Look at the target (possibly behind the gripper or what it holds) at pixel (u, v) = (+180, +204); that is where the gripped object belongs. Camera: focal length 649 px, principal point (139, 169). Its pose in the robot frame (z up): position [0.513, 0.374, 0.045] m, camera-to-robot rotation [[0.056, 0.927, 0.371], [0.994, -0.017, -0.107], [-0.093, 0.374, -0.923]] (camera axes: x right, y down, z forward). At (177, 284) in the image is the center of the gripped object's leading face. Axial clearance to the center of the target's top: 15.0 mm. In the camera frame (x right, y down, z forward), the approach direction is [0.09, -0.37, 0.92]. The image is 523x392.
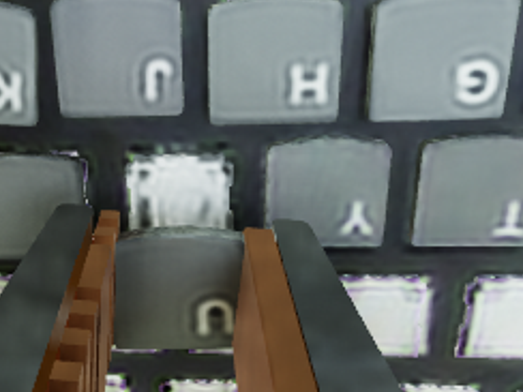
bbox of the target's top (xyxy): [124, 156, 233, 249]
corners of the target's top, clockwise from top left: (124, 158), (233, 156), (233, 249), (131, 249)
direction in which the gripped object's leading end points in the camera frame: [0.07, -0.43, 0.90]
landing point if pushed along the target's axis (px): (181, 224)
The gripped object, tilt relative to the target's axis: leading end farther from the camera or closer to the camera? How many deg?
closer, 3°
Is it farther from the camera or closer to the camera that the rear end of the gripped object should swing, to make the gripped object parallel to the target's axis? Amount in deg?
closer, 3°
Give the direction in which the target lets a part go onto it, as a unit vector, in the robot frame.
[0.00, 0.00, -1.00]
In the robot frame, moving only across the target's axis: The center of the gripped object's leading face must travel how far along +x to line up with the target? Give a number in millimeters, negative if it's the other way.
-2.9
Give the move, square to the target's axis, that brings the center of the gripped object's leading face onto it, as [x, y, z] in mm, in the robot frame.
[-2.9, -0.1, 0.0]
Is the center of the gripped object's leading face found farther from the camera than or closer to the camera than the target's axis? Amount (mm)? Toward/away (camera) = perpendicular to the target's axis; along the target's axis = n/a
farther, 2.9 mm
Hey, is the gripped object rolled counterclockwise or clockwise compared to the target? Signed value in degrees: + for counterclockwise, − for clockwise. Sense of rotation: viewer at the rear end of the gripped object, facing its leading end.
1
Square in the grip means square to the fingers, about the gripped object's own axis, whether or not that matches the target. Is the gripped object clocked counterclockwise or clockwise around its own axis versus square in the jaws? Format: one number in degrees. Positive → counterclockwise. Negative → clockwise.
7
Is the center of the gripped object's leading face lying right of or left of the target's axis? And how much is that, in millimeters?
right, 0.4 mm
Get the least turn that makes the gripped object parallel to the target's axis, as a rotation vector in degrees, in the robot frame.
[1, -4, 0]
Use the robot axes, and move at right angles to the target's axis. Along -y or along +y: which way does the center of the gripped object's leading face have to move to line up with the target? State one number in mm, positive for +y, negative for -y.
-0.1
